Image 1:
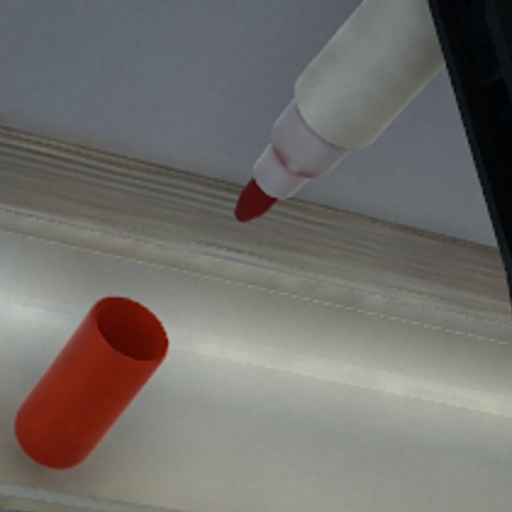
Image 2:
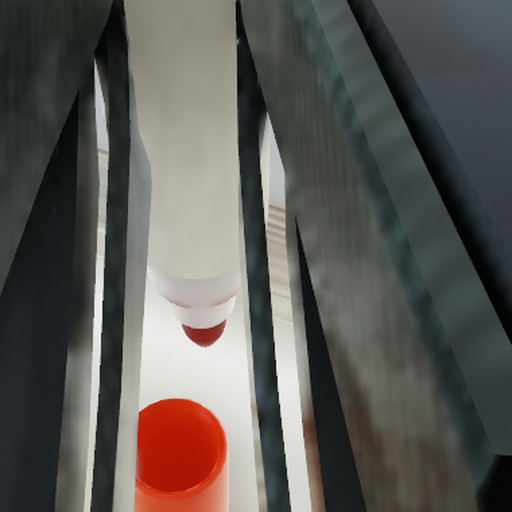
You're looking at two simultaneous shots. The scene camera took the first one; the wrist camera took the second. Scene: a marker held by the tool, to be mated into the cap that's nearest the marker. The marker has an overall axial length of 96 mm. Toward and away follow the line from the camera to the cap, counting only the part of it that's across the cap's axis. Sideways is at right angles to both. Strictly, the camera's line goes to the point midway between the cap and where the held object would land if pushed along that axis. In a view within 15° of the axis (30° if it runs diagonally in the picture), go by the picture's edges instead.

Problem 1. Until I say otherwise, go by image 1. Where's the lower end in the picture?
(239, 218)

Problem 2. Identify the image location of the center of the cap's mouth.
(130, 329)

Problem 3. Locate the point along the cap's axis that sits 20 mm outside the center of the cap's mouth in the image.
(212, 224)

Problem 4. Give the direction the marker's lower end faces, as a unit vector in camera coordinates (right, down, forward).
[-0.53, 0.55, 0.64]

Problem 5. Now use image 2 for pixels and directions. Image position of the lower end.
(205, 339)

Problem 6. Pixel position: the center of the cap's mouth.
(173, 445)

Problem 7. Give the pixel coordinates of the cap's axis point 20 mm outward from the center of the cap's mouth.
(162, 343)

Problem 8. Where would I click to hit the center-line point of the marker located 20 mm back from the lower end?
(195, 217)

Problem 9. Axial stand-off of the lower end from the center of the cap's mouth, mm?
20.7 mm

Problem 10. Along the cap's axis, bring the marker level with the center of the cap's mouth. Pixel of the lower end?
(211, 446)

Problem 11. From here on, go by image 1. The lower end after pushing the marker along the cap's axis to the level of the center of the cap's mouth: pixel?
(154, 326)

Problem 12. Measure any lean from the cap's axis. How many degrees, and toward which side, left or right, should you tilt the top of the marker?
3 degrees, left

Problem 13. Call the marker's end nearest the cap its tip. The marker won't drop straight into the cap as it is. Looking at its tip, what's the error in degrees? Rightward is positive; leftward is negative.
-3°

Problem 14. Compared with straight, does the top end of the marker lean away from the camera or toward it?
toward

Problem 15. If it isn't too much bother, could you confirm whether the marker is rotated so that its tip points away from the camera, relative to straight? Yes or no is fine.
Yes

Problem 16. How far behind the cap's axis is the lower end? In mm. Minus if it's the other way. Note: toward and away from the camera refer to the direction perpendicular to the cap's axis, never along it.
3.2

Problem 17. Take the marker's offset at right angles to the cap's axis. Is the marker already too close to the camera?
No

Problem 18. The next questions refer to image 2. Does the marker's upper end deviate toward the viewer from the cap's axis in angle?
yes
